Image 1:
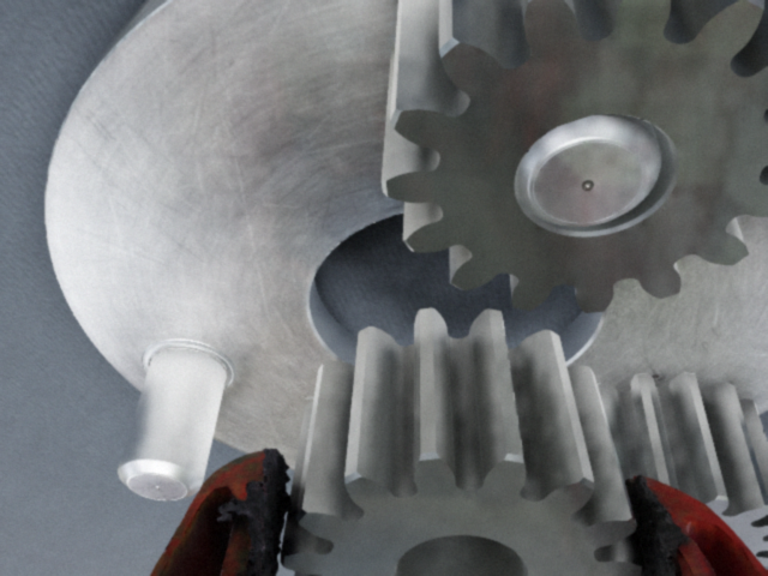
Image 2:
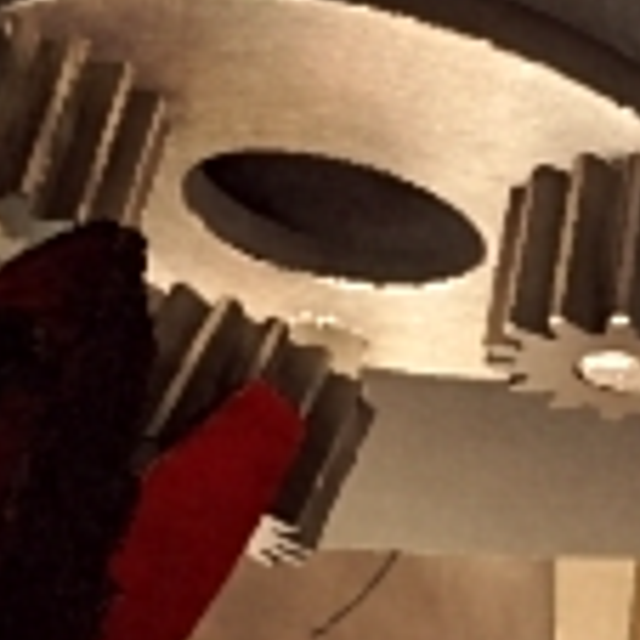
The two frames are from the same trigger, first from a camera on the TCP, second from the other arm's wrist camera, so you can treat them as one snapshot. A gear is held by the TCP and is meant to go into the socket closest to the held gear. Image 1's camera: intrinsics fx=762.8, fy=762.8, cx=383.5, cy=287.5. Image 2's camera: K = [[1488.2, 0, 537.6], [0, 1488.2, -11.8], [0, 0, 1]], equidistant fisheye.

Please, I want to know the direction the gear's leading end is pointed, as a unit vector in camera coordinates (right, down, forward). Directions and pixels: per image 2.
[0.34, -0.71, 0.62]
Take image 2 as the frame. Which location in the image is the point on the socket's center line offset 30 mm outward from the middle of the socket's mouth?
(291,397)
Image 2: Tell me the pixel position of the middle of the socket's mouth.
(331,226)
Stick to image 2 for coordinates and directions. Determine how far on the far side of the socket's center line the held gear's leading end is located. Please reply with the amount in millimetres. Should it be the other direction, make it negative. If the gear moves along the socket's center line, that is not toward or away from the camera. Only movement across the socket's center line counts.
-0.8
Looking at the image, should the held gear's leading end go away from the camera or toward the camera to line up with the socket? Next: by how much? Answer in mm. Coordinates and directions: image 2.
away, 0.8 mm
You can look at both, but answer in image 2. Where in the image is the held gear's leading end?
(251,360)
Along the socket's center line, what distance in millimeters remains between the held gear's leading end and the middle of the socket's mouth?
25.8 mm
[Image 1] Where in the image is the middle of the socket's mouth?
(454,315)
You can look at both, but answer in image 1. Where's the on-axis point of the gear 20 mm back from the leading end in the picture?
(458,539)
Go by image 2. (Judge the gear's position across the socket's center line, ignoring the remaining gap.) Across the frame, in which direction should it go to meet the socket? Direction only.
right
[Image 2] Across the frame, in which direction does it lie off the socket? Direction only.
left
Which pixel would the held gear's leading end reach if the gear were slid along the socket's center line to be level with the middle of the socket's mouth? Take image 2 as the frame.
(288,213)
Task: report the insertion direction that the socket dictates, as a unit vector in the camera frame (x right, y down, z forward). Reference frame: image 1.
[0.05, -0.75, 0.66]
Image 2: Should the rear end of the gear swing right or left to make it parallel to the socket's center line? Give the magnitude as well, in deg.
right, 12.6 deg
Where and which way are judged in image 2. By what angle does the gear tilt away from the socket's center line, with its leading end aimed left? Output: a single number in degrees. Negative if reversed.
-12.6
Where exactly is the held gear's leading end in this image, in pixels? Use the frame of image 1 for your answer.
(452,422)
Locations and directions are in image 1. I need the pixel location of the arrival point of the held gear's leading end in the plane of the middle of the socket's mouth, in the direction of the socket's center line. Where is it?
(450,287)
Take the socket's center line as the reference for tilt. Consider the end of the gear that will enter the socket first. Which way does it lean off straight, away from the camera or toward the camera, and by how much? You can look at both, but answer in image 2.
Away from the camera, 4.3°
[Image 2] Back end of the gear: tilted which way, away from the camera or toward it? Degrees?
Toward the camera, 4.3°
